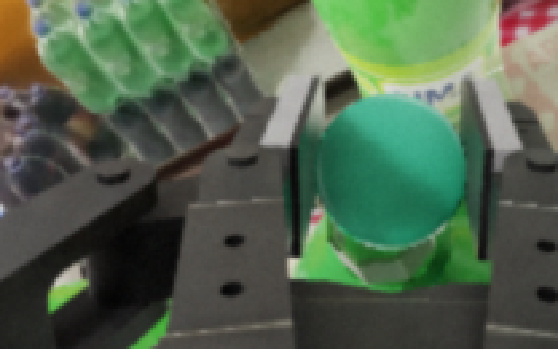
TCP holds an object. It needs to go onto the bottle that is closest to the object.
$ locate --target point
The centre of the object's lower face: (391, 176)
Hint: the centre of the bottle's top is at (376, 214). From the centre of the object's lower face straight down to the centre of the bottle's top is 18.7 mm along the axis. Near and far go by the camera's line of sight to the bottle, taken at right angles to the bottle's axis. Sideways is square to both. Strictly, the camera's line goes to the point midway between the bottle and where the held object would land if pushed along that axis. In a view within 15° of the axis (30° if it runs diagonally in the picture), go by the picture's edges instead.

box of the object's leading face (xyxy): [319, 105, 463, 250]
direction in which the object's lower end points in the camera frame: [0.01, 0.25, 0.97]
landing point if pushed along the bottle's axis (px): (406, 212)
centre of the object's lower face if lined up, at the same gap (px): (358, 178)
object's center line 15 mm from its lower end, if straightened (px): (376, 141)
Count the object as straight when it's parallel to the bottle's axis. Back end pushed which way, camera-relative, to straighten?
Away from the camera.
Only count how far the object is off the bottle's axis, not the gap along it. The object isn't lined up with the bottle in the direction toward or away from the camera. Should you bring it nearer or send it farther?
Farther
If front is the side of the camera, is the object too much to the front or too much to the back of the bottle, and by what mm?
Too much to the front, 3.0 mm.
